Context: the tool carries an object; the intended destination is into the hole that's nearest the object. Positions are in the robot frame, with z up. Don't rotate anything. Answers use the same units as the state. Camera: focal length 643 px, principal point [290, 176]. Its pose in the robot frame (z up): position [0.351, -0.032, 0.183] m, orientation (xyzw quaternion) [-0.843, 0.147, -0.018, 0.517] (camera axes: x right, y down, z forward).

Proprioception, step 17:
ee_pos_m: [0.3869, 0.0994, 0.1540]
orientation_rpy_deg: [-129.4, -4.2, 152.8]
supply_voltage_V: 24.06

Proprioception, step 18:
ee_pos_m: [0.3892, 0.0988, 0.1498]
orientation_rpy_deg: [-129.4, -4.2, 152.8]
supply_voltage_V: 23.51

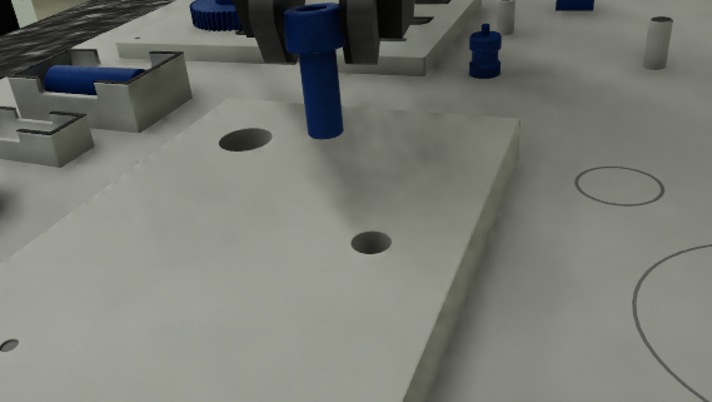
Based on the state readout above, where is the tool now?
[0.3892, 0.0988, 0.1498]
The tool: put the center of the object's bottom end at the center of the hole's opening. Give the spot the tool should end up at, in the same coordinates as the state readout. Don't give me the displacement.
[0.3948, 0.0907, 0.1250]
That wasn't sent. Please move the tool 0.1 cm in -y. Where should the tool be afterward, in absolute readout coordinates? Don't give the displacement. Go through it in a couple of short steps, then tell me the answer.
Now at [0.3892, 0.0988, 0.1498]
Move by [0.0000, -0.0010, 0.0000]
x: 0.3892 + 0.0000 = 0.3892
y: 0.0988 - 0.0010 = 0.0978
z: 0.1498 + 0.0000 = 0.1498
Answer: [0.3892, 0.0978, 0.1498]
